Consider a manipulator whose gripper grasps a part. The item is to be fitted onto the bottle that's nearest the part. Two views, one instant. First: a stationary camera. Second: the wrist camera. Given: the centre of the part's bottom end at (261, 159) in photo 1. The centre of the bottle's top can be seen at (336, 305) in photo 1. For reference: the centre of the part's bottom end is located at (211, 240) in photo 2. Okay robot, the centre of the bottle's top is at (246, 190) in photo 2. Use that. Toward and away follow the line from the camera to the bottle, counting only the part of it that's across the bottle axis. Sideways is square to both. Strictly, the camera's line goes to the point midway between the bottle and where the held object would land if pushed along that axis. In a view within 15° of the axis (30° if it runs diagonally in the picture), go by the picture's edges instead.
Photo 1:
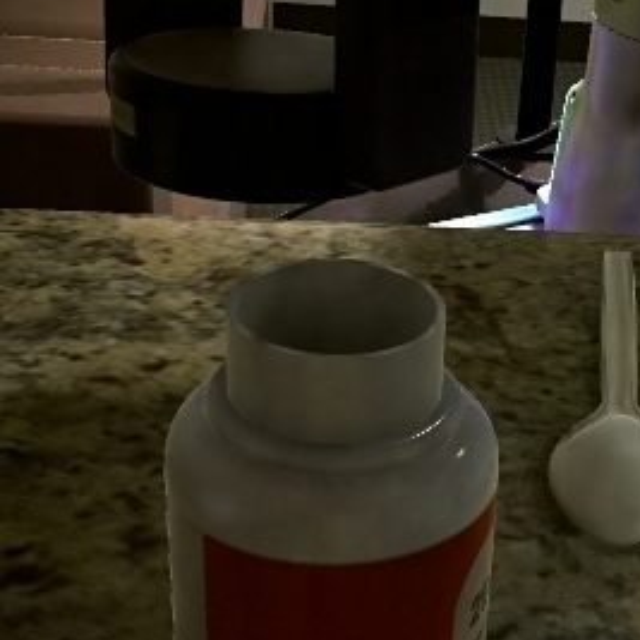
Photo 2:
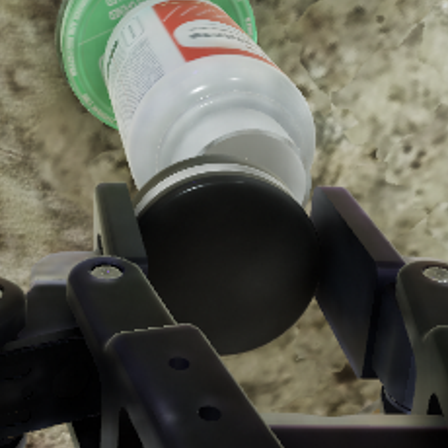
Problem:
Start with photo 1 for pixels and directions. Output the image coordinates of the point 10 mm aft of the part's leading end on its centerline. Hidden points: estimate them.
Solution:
(261, 89)
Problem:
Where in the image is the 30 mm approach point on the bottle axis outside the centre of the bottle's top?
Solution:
(339, 108)
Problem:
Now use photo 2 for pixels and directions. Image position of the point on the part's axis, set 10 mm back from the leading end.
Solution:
(219, 262)
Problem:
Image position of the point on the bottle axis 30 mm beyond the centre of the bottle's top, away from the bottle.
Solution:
(284, 257)
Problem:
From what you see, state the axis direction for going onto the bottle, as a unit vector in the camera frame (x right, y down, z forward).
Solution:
[-0.08, -0.35, 0.93]
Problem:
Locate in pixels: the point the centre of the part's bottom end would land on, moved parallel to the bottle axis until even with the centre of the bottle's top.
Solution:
(193, 198)
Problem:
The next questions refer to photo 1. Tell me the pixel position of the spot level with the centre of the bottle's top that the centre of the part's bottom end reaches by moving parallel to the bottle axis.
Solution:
(263, 282)
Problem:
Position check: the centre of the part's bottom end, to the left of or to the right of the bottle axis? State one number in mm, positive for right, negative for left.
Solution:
-11
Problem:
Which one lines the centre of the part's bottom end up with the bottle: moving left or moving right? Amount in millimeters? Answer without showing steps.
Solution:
Right, 11 mm
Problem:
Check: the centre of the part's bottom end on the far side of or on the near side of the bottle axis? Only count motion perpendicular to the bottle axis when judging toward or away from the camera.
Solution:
Far side
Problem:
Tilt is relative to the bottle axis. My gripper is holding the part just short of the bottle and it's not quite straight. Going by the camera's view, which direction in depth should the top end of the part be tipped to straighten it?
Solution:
Toward the camera
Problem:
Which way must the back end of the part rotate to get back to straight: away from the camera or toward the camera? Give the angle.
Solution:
Toward the camera, 5°
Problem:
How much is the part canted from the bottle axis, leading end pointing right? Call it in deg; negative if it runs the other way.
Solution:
-1
